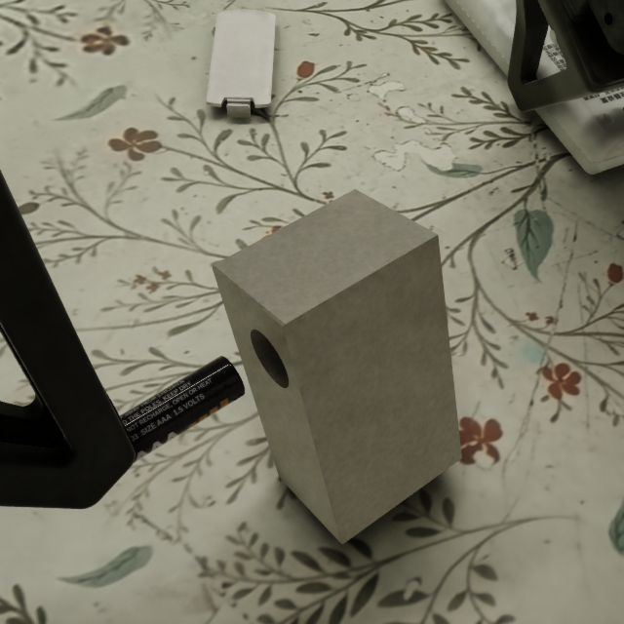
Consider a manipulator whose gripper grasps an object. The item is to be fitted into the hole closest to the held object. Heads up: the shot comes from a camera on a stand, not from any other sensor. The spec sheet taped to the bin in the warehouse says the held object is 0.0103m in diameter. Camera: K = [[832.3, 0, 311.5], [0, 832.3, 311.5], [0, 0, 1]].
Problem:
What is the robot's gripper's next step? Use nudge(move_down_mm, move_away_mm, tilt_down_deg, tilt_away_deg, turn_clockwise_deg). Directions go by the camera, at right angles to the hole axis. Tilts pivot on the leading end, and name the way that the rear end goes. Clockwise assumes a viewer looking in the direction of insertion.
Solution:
nudge(1.1, 1.1, 0, 0, 0)
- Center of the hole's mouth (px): (269, 358)
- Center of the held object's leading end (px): (234, 373)
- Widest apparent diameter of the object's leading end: 46 px
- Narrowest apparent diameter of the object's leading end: 11 px
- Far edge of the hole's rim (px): (261, 363)
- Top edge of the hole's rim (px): (252, 329)
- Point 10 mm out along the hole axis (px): (232, 380)
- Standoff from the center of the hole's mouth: 9.1 mm
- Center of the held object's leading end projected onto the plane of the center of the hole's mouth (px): (268, 353)
